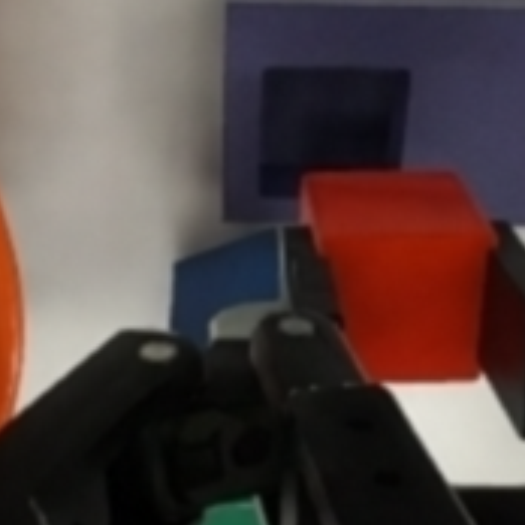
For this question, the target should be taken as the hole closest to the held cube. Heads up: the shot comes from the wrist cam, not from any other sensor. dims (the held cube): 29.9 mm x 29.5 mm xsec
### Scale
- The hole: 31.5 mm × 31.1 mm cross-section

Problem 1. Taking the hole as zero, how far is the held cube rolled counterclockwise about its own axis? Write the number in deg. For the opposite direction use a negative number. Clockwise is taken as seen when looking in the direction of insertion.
1
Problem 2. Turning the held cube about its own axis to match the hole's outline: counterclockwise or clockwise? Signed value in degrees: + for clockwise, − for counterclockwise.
1
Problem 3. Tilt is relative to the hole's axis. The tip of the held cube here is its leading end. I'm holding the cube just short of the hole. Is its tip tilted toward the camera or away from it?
Away from the camera.
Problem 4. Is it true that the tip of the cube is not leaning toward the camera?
Yes
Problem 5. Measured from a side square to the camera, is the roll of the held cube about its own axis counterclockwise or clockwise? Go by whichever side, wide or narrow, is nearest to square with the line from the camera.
Clockwise
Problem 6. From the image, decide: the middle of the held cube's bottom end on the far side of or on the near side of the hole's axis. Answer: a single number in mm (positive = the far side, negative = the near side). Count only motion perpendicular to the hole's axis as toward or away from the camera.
11.7
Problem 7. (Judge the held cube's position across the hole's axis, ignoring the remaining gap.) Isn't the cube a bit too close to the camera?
No
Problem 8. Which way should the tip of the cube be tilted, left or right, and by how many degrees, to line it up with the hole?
Right, 2 degrees
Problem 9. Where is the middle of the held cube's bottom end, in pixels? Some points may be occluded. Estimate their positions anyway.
[375, 238]
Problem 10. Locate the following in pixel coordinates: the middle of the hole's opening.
[332, 135]
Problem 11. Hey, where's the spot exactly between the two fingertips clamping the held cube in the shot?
[389, 270]
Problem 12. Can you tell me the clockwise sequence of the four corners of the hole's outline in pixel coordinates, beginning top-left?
[262, 65], [412, 68], [397, 200], [257, 197]
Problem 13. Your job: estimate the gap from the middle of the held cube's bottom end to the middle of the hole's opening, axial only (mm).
27.3
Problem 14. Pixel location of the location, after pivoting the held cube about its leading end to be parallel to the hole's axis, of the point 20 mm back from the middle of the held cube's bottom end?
[389, 294]
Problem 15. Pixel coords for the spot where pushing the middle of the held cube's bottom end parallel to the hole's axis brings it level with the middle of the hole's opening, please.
[358, 178]
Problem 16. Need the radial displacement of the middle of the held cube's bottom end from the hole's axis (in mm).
12.1
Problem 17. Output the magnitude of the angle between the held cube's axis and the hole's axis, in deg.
4
